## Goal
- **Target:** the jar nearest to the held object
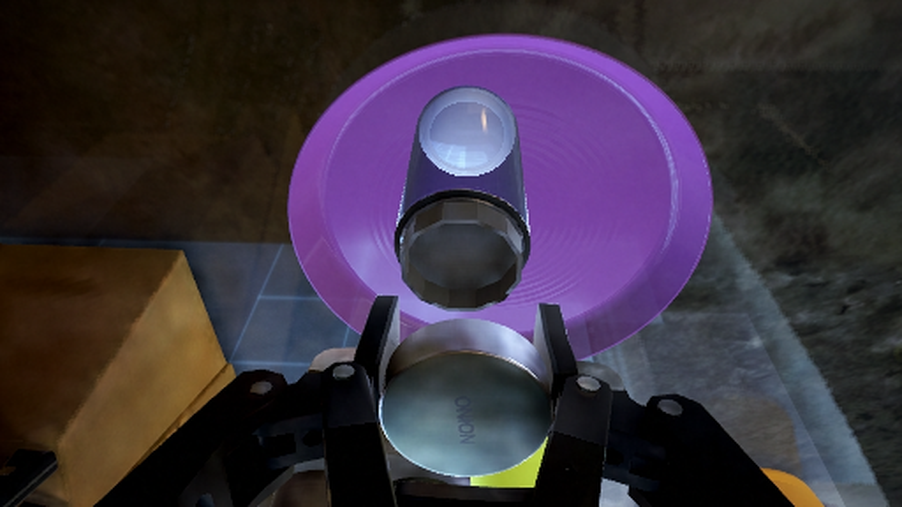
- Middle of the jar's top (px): (461, 268)
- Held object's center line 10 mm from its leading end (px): (465, 411)
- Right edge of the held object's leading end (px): (547, 387)
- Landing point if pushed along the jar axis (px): (468, 296)
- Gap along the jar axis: 34 mm

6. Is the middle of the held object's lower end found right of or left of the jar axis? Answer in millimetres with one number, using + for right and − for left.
+3

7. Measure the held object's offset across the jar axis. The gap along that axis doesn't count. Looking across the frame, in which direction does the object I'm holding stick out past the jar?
To the right.
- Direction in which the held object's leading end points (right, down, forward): [0.04, -0.48, 0.88]

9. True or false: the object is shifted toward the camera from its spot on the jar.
False

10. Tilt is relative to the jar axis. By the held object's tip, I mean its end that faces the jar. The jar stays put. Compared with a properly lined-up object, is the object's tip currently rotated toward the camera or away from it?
The tip is rotated 11° away from the camera.
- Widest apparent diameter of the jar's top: 124 px
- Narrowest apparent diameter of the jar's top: 93 px
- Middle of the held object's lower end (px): (466, 384)
